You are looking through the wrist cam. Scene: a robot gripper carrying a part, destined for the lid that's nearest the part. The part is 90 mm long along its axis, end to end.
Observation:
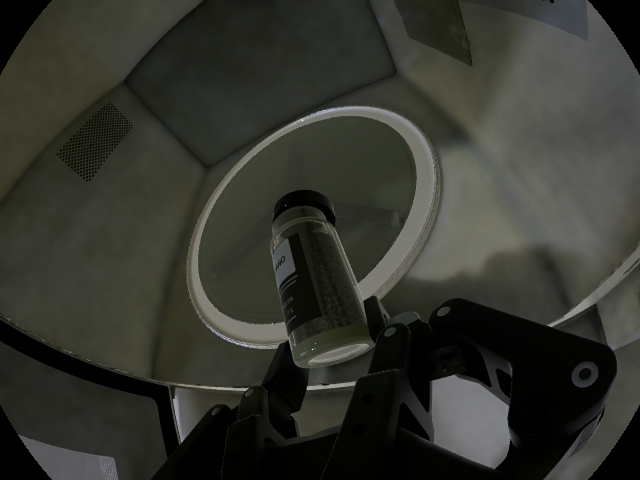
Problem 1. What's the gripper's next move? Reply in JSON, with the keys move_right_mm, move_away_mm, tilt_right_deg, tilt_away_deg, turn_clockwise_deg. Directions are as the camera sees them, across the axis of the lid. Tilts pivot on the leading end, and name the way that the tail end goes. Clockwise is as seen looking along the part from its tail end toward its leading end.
{"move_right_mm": 3.5, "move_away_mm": 3.5, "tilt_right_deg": -11, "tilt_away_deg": 2, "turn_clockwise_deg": 0}

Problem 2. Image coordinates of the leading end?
(299, 226)

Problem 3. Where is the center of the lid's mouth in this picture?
(304, 223)

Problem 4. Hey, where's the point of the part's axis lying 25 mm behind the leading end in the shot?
(307, 255)

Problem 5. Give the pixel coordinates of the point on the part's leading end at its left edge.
(272, 231)

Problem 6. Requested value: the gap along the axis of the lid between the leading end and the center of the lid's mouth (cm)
0.57

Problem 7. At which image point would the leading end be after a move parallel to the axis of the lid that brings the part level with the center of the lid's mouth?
(299, 220)

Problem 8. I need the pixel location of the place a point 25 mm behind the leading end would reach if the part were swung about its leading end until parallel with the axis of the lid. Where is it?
(300, 256)
